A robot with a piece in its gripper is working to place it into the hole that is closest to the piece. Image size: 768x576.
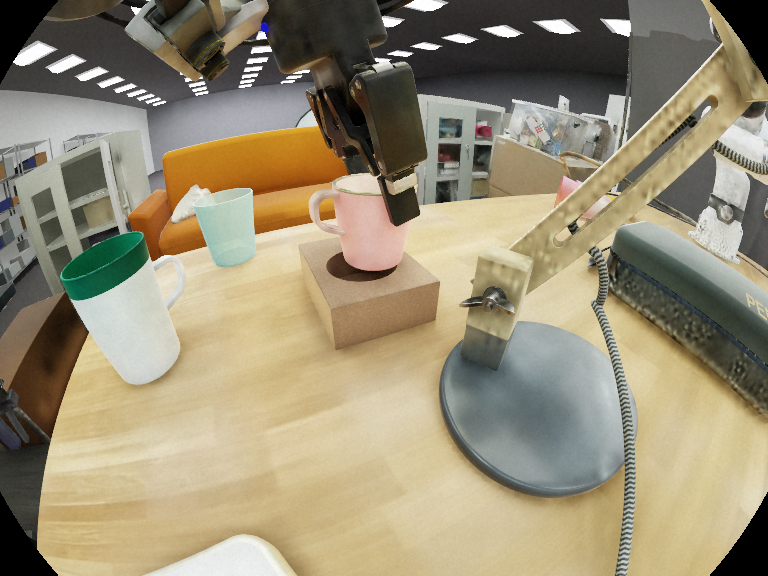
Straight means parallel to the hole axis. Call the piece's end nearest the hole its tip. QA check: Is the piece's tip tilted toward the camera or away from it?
The tip is tilted 2° away from the camera.
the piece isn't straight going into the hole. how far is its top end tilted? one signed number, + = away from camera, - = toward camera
-2°
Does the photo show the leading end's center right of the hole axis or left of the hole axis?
Right
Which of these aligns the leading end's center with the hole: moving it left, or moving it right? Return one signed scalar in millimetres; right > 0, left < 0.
-10
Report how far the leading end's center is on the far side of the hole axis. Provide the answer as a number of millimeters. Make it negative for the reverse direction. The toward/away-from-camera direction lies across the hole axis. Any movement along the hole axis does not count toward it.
7
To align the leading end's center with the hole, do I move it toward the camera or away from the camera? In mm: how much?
Toward, 7 mm
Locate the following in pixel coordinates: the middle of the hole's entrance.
[361, 263]
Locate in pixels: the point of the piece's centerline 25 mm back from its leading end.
[373, 230]
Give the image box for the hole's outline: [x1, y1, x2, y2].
[326, 248, 397, 281]
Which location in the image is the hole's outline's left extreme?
[326, 264]
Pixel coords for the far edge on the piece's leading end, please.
[372, 244]
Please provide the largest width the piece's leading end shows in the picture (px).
57 px
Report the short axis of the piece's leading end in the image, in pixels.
27 px
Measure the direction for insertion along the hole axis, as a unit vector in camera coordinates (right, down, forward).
[0.00, 0.85, 0.53]
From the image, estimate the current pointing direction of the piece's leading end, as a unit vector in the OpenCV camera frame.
[-0.04, 0.83, 0.56]
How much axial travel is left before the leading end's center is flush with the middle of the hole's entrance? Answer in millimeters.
2 mm
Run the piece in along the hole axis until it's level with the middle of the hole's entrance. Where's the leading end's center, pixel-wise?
[372, 258]
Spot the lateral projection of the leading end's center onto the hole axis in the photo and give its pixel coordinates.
[361, 261]
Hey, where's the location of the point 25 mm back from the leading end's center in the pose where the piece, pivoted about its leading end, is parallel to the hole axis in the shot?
[372, 230]
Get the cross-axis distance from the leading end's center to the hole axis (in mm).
12 mm
